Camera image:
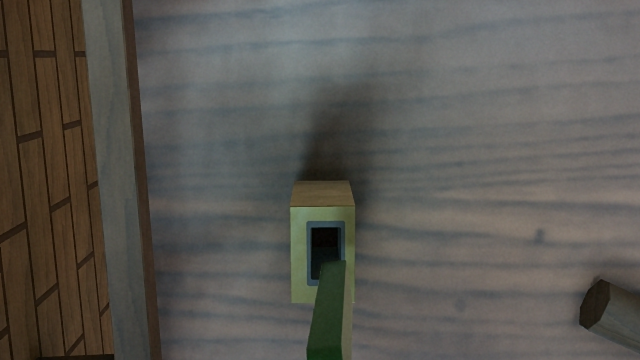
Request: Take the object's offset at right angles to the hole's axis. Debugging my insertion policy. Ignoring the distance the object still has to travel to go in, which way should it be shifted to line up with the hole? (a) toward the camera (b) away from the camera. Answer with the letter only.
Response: a
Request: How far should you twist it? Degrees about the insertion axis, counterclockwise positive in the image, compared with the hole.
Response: -7
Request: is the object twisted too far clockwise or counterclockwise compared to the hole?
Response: counterclockwise
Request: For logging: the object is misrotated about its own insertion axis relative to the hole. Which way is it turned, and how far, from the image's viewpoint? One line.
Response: counterclockwise 7 degrees
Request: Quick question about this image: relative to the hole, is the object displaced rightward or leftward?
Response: It's displaced rightward.
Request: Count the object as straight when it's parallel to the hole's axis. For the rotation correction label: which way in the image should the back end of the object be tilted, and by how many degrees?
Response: Right, 3°
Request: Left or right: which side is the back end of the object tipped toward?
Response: Left
